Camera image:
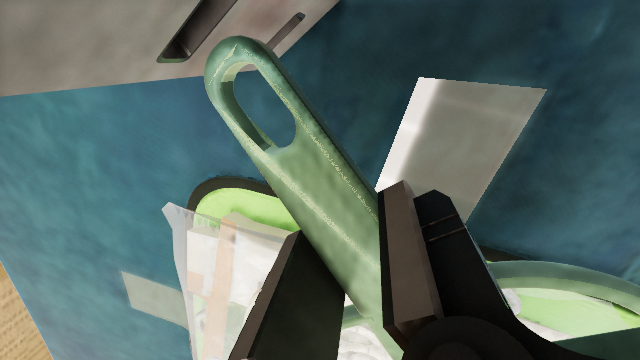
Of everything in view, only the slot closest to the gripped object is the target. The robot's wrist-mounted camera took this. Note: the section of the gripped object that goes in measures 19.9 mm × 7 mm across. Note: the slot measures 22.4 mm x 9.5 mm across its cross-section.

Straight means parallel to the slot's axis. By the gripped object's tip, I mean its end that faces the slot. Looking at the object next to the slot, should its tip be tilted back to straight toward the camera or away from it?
Its tip should be tilted back toward the camera.
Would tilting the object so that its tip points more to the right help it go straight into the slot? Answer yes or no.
no
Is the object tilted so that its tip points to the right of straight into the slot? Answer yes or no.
yes
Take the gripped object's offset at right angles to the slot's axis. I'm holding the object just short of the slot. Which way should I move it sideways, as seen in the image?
Left.
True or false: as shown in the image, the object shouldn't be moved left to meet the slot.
False
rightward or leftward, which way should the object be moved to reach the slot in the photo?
leftward
